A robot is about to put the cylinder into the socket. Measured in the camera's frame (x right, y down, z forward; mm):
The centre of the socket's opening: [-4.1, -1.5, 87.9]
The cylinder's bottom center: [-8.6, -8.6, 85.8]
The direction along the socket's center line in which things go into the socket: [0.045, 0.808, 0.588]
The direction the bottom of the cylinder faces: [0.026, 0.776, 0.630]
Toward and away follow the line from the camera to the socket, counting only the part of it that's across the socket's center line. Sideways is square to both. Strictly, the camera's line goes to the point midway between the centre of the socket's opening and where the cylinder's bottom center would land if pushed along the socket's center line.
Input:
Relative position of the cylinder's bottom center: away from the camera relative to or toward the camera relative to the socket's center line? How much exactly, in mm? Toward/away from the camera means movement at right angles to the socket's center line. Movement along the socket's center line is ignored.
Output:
3 mm away

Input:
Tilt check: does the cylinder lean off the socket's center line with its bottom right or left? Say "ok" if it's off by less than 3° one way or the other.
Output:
ok

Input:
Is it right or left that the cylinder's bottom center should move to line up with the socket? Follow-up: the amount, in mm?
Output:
4 mm right

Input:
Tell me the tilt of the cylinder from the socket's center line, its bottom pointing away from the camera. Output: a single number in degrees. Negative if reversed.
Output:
3
